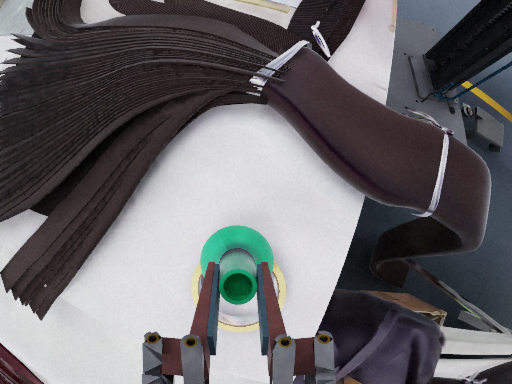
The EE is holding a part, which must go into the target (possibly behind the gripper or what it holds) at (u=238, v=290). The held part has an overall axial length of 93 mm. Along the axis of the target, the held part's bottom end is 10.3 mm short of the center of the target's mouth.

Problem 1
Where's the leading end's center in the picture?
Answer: [237, 261]

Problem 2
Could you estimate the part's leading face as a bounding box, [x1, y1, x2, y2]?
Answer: [200, 225, 273, 296]

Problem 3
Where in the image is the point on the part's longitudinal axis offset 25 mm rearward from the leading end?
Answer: [237, 267]

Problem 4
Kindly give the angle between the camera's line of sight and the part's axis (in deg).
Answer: 11

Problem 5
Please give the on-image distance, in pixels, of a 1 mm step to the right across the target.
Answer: 1.0

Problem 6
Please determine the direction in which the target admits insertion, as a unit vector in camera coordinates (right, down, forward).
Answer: [-0.02, 0.08, 1.00]

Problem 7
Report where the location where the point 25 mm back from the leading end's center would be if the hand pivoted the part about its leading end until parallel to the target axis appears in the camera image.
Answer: [235, 266]

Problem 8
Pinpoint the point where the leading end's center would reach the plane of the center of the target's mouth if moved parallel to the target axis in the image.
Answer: [237, 259]

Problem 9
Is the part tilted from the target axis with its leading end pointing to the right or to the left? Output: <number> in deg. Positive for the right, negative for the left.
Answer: -4

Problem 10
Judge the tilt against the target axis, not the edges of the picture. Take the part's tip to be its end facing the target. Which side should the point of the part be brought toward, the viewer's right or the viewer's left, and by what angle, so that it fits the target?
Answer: The viewer's right, 4°

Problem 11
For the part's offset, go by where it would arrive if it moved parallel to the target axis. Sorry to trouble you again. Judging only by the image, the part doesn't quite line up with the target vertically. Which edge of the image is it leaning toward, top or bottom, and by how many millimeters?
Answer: Top, 32.2 mm

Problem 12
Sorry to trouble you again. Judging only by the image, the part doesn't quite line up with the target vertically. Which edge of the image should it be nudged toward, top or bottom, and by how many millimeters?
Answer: Bottom, 32.2 mm
